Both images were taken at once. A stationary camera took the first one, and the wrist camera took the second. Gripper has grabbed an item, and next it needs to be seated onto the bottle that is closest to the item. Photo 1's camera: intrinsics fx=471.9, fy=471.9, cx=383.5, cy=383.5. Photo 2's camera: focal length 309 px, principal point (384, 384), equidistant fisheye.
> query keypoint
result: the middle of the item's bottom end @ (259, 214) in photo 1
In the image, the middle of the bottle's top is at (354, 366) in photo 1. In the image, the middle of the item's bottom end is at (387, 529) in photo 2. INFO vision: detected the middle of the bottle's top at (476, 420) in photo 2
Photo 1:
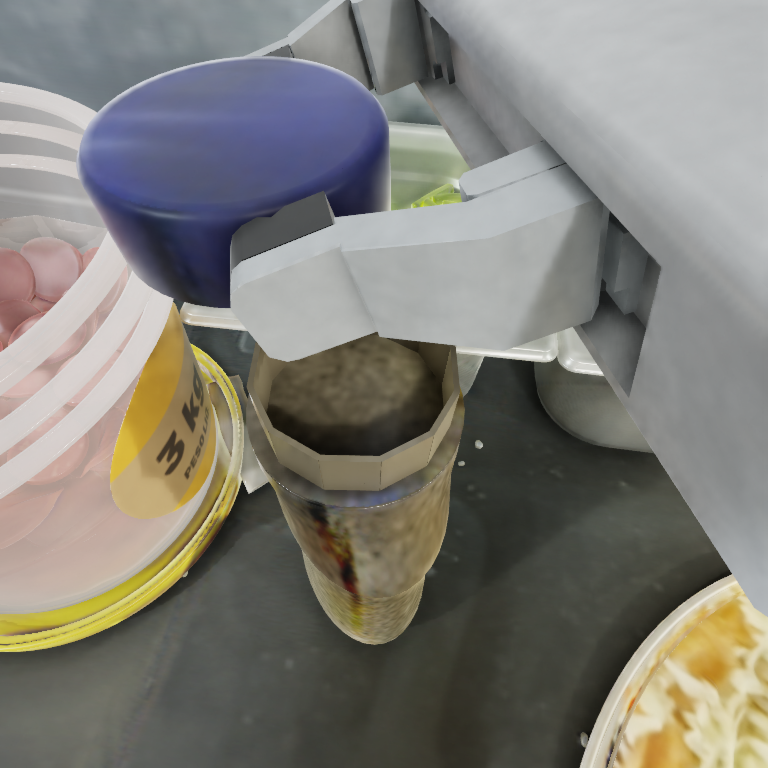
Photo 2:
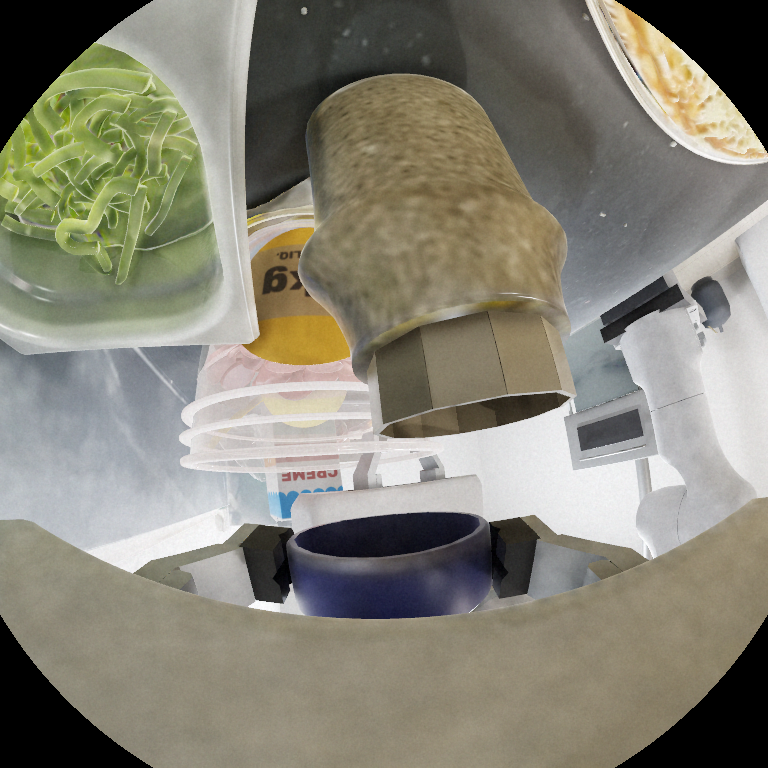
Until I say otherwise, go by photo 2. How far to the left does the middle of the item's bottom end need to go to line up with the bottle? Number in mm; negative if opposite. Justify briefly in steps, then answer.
Leading end at (387, 529), bottle at (476, 420)
Gap along the axis ≈ 26.1 mm
Pushed straight on, it lands at (377, 441)
Its miss has a component of 100.7 px to the left
Scale that way ≈ 3.75 px/mm
Offset = 100.7 / 3.75 = 26.9 mm
=> -26.9
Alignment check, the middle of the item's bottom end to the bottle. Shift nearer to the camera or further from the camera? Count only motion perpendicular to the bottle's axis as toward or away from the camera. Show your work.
Photo 2: leading end at (387, 529), bottle at (476, 420)
Photo 1: leading end at (259, 214), bottle at (354, 366)
Let g be the gap along the axis, d the offset away from photo 2's camera, and s the offset to the right in photo 2
s ≈ -26.9 mm
In photo 2 it looks 27.0 mm out along the axis: 0.99 g + 0.13 d + 0.02 s = 27.0
In photo 1 it looks -19.3 mm across the axis (right is positive): -0.97 d + 0.25 s = -19.3
Solving: g = 26.1 mm, d = 13.0 mm
=> nearer
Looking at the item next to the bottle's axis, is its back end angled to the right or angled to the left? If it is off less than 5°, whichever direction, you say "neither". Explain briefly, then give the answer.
Leading end at (387, 529)
20 mm back along its center line: (394, 592)
If it were straight, that would be at (394, 593)
The difference has a component of 0.9 px to the left
At about 3.41 px/mm, that's 0.9 / 3.41 = 0.3 mm
Its back end leans asin(0.3 / 20) = 1° that way, so its leading end points to the right
=> neither
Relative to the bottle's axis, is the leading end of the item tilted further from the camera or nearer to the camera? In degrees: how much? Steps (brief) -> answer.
If it were straight, the item would be seen about 100° from end-on
It's seen about 102° from end-on
Its back end leans 102 - 100 = 2° further from the camera, so its leading end points nearer to the camera
=> 2° nearer
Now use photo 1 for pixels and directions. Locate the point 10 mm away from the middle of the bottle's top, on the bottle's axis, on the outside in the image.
(353, 339)
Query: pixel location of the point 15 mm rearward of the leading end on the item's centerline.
(241, 147)
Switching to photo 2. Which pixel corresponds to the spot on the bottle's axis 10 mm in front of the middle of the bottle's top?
(482, 460)
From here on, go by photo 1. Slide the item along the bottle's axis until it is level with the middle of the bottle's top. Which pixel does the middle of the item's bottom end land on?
(278, 299)
